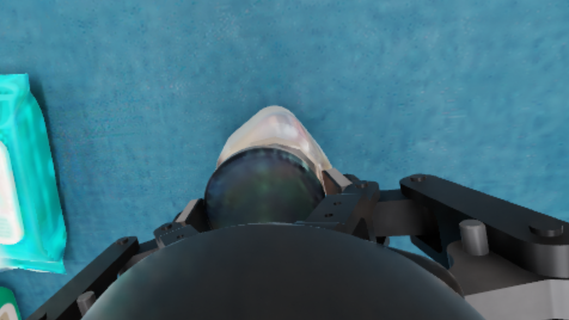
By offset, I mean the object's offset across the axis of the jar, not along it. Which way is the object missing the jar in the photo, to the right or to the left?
It's missing it to the left.
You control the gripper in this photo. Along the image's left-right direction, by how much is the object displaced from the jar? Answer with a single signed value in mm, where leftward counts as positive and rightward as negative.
+7 mm
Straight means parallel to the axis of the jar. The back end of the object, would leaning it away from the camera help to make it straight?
Yes
